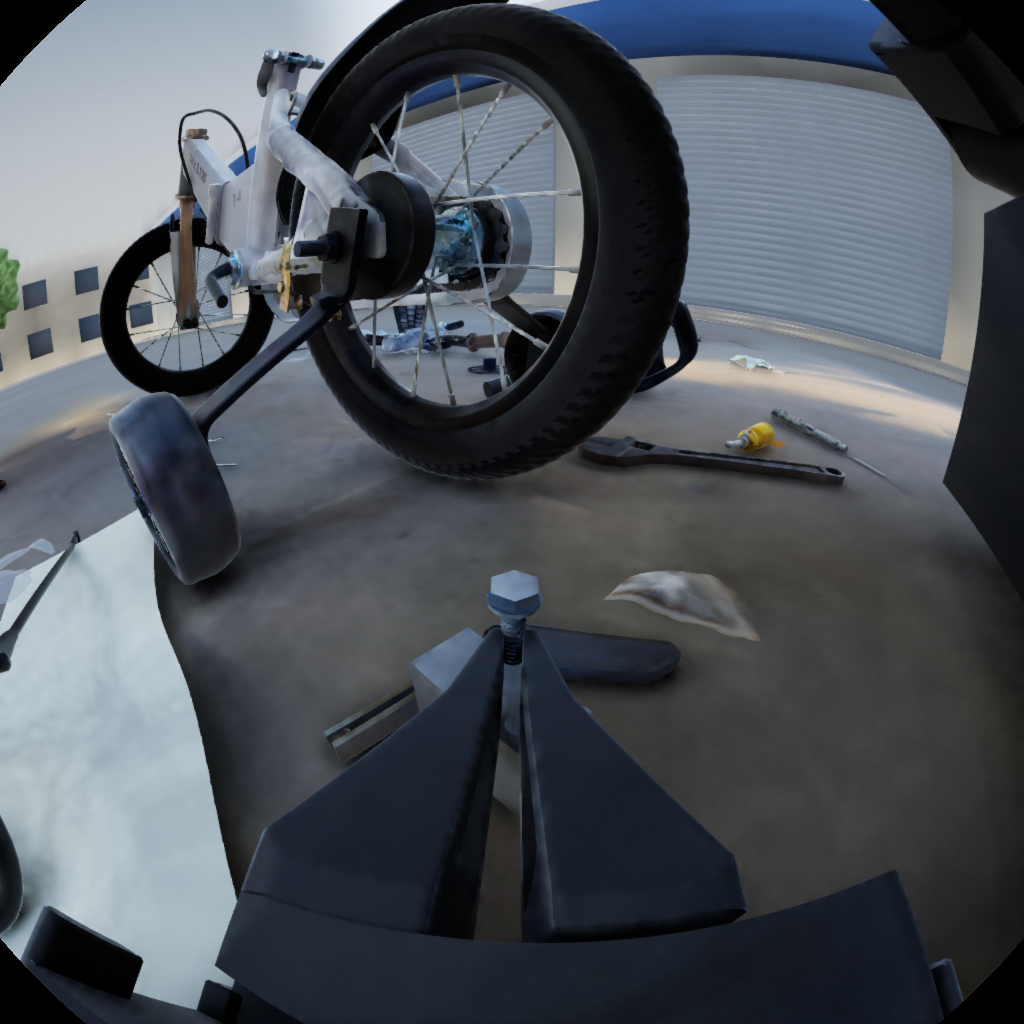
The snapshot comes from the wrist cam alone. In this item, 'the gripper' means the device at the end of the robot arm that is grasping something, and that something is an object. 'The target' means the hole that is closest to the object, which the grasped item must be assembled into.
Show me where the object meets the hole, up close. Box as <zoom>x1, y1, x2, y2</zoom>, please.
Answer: <zoom>360, 530, 630, 800</zoom>
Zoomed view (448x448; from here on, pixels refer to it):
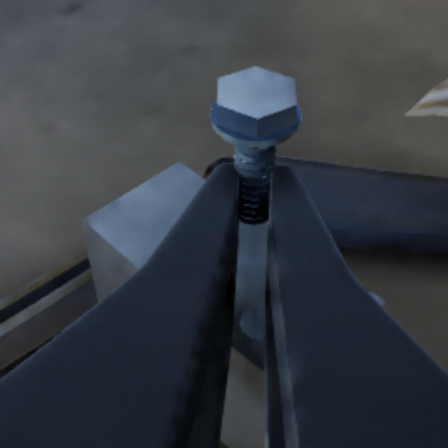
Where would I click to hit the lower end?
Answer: (253, 210)
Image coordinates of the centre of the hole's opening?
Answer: (262, 322)
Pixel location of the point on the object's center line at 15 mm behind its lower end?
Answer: (255, 131)
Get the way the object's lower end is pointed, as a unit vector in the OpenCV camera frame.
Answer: [-0.02, 0.89, 0.45]
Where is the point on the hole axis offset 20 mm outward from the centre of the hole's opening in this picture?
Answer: (264, 236)
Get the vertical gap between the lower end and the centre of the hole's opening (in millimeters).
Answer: 16.6
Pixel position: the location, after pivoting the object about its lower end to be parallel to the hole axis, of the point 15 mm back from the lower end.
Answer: (253, 132)
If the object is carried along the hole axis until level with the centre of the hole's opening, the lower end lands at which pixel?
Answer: (252, 282)
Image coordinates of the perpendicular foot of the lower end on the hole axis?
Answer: (263, 252)
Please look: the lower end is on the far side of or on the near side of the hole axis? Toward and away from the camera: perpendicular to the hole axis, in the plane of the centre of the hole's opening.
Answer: Far side
